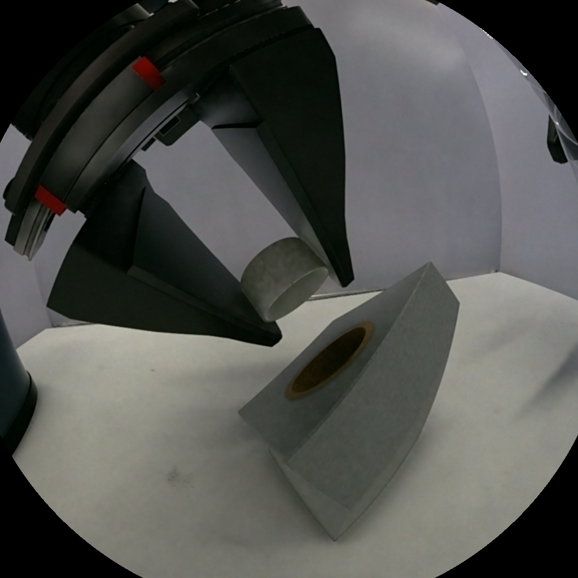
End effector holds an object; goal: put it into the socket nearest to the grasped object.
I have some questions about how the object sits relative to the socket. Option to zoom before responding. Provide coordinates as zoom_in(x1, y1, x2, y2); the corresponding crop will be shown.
zoom_in(210, 230, 410, 430)
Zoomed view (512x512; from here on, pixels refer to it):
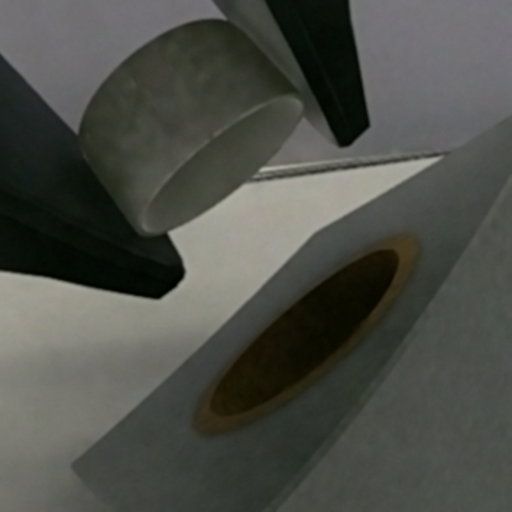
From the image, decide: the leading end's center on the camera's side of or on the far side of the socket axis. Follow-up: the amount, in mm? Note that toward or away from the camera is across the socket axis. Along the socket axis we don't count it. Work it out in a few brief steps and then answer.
Leading end at (225, 169), socket at (302, 330)
Gap along the axis ≈ 23.8 mm
Pushed straight in, it lands at (335, 295)
Its miss has a component of 4.4 px away from the camera
Scale that way ≈ 1.75 px/mm
Offset = 4.4 / 1.75 = 2.5 mm
Answer: 2.5 mm to the far side
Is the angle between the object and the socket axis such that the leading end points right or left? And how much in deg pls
2 deg left
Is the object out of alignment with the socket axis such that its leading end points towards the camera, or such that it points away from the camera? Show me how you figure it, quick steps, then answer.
Leading end at (225, 169)
10 mm back along its center line: (183, 118)
If it were straight, that would be at (178, 116)
The difference has a component of 2.5 px away from the camera
At about 1.18 px/mm, that's 2.5 / 1.18 = 2.1 mm
Its rear end leans asin(2.1 / 10) = 12° that way, so its leading end points towards the camera
Answer: towards
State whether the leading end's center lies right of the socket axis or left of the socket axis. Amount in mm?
6.7 mm right
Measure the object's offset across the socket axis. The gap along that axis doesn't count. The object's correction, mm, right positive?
-6.7 mm
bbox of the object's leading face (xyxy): [135, 92, 307, 237]
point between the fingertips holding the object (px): (221, 158)
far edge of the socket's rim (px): (288, 308)
